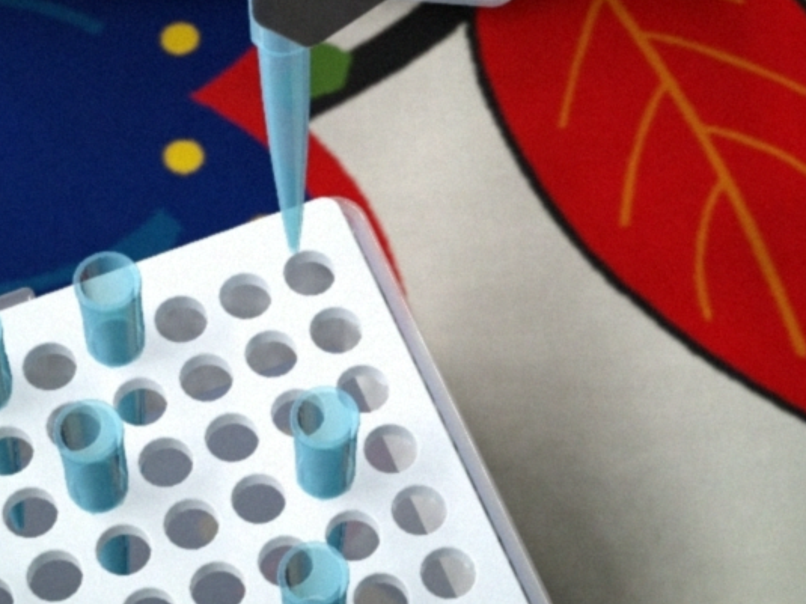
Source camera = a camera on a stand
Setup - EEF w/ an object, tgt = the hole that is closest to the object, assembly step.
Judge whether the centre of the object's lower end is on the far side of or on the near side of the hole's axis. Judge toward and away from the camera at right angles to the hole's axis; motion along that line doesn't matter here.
far side
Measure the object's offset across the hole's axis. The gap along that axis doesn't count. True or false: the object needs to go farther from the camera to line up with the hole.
False
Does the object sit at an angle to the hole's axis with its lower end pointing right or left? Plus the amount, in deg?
right, 1°
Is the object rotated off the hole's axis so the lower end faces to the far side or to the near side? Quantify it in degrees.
near side, 6°
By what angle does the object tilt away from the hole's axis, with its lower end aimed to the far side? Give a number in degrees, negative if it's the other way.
-6
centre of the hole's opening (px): [310, 272]
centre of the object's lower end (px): [294, 250]
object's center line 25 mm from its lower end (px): [289, 151]
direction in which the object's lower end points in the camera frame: [-0.01, 0.56, 0.83]
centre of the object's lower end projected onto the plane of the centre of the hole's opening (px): [294, 265]
